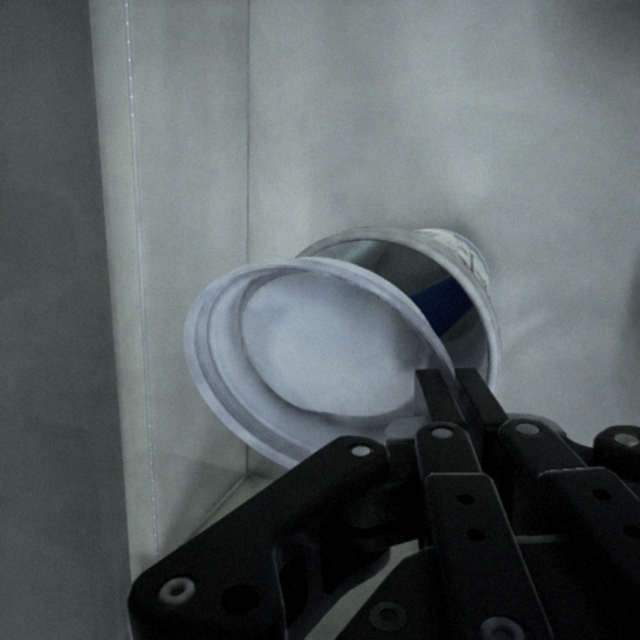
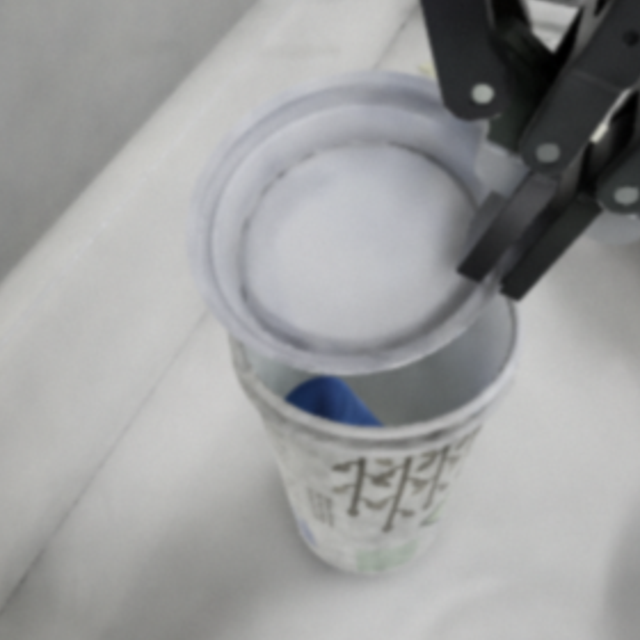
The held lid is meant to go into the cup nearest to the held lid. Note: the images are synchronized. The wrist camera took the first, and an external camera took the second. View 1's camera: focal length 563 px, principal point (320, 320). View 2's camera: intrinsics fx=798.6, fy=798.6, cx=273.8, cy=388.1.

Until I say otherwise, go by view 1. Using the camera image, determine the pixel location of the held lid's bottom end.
(333, 349)

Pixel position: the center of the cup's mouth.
(371, 352)

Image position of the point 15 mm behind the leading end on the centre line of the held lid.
(318, 379)

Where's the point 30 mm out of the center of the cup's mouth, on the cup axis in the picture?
(344, 381)

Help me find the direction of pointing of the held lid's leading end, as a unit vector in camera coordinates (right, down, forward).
[0.35, -0.59, 0.73]

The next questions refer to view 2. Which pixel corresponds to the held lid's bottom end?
(356, 247)

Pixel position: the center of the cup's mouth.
(373, 312)

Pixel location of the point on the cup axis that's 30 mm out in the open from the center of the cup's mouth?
(376, 237)

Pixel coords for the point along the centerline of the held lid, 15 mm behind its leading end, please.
(350, 221)

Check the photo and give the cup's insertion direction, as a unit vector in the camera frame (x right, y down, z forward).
[0.07, 0.61, 0.79]

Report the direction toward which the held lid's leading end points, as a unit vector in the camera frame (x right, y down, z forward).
[0.20, 0.31, 0.93]

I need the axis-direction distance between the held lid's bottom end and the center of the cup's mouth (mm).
18.9

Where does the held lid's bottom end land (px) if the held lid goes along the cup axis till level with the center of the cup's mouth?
(355, 292)

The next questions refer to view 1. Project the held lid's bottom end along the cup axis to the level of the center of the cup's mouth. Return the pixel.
(351, 333)

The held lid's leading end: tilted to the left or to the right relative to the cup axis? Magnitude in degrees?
0°

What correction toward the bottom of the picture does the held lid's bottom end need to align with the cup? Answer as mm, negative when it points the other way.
6.2

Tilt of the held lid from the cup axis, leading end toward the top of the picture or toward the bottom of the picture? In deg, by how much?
21° up
